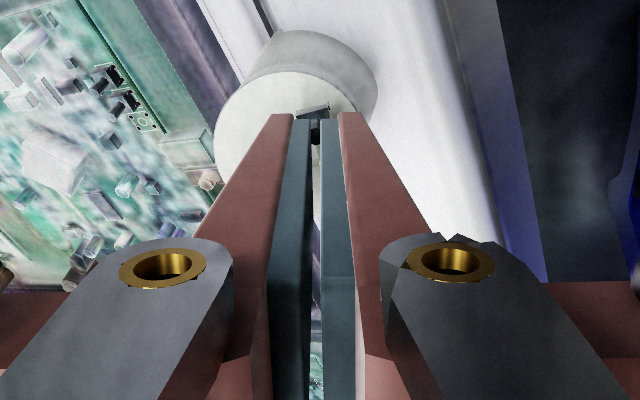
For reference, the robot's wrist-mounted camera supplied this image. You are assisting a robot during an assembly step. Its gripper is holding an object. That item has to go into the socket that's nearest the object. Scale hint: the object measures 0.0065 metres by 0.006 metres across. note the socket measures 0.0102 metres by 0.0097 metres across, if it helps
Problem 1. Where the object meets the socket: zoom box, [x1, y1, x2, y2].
[210, 0, 450, 240]
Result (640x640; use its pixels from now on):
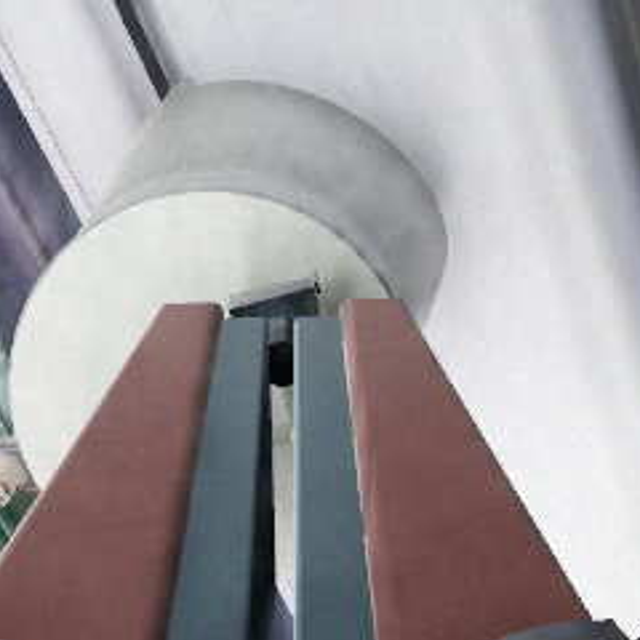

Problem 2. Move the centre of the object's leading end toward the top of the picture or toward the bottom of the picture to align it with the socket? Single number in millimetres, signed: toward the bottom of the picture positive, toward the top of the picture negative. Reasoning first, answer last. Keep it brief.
Leading end at [283, 317], socket at [212, 396]
Gap along the axis ≈ 1.9 mm
Pushed straight in, it lands at [283, 312]
Its miss has a component of 84.8 px toward the top of the picture
Scale that way ≈ 13.42 px/mm
Offset = 84.8 / 13.42 = 6.3 mm
Answer: 6.3

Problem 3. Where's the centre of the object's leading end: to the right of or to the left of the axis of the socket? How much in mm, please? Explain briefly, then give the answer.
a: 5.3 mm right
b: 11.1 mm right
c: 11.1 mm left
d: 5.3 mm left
Leading end at [283, 317], socket at [212, 396]
Gap along the axis ≈ 1.9 mm
Pushed straight in, it lands at [283, 312]
Its miss has a component of 72.0 px right
Scale that way ≈ 13.64 px/mm
Offset = 72.0 / 13.64 = 5.3 mm
Answer: a

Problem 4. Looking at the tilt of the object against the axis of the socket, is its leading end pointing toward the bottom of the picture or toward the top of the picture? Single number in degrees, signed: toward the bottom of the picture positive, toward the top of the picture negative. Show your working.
Leading end at [283, 317]
10 mm back along its center line: [282, 361]
If it were straight, that would be at [279, 346]
The difference has a component of 15.2 px toward the bottom of the picture
At about 14.96 px/mm, that's 15.2 / 14.96 = 1.0 mm
Its back end leans asin(1.0 / 10) = 6° that way, so its leading end points toward the top of the picture
Answer: -6
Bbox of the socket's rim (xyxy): [128, 317, 295, 473]
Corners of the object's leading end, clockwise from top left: [229, 294], [317, 270], [336, 339], [250, 362]
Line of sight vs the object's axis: 17°
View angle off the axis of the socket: 14°
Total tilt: 6°
